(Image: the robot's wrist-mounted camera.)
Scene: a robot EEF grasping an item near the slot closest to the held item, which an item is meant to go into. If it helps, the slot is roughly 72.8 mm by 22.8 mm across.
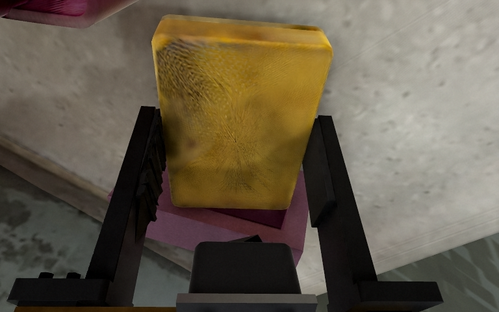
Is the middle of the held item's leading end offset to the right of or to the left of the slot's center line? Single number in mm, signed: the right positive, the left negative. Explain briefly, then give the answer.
Leading end at (231, 195), slot at (230, 200)
Gap along the axis ≈ 1.3 mm
Pushed straight in, it lands at (231, 196)
Its miss has a component of 0.0 px to the right
Scale that way ≈ 1.56 px/mm
Offset = 0.0 / 1.56 = 0.0 mm
Answer: 0.0
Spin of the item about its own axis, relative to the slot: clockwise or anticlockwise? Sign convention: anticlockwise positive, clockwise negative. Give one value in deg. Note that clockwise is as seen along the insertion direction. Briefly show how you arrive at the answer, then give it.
Across its leading end, its midline runs from (176, 193) to (285, 197)
Matched to the slot, that would run from (180, 182) to (284, 209)
So it's rolled about 16° anticlockwise
Answer: 16
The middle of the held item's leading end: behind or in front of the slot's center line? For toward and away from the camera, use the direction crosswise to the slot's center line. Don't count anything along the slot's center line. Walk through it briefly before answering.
Leading end at (231, 195), slot at (230, 200)
Gap along the axis ≈ 1.3 mm
Pushed straight in, it lands at (231, 196)
Its miss has a component of 3.7 px away from the viewer
Scale that way ≈ 1.23 px/mm
Offset = 3.7 / 1.23 = 3.0 mm
Answer: behind
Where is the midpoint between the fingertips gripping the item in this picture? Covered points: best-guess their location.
(236, 132)
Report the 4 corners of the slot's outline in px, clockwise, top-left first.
(184, 173), (289, 201), (283, 230), (169, 199)
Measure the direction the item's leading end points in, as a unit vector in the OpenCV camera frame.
[-0.09, 0.73, 0.68]
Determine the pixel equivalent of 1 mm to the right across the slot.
1.6
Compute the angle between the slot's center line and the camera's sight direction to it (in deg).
38°
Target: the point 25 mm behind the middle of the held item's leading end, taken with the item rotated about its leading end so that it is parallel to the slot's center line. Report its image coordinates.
(234, 168)
